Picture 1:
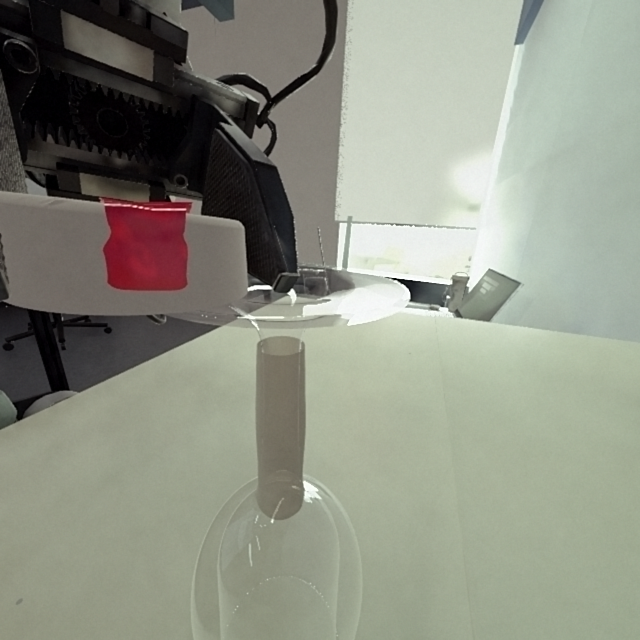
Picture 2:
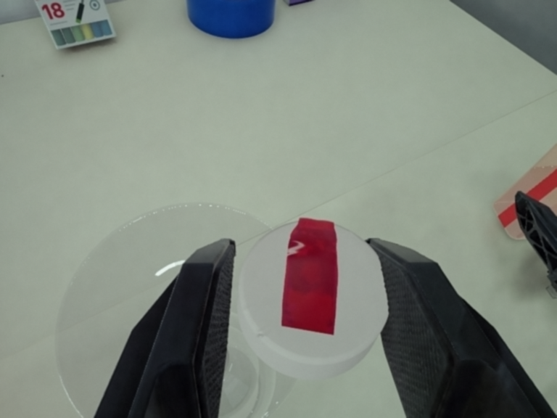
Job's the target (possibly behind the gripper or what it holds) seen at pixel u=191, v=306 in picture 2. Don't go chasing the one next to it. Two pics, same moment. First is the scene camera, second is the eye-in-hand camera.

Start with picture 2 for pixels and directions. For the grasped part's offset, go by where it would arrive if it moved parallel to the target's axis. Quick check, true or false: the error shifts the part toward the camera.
False

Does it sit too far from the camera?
Yes.

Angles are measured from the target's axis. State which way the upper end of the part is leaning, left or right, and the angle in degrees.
Left, 4 degrees

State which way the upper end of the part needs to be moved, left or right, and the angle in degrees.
Right, 4 degrees

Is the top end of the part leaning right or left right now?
Left

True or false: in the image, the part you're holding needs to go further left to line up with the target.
True
